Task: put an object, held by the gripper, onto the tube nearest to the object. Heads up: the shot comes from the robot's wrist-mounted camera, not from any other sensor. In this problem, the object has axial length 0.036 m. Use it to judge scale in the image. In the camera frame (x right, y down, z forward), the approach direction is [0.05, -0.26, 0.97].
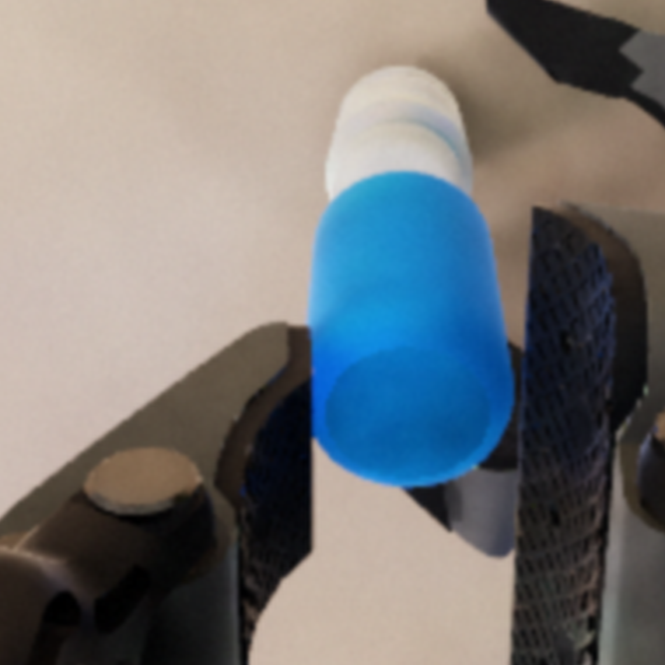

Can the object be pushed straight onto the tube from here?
No. Swing the object's back end 12 degrees nearer to the camera, pivoting on its leading end. Shift the object 0.6 mm further from the camera. Then push it straight on.
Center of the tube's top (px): (399, 203)
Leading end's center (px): (401, 249)
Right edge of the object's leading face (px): (491, 248)
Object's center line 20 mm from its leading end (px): (404, 331)
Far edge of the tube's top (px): (399, 268)
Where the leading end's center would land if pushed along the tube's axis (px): (401, 199)
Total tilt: 12 degrees
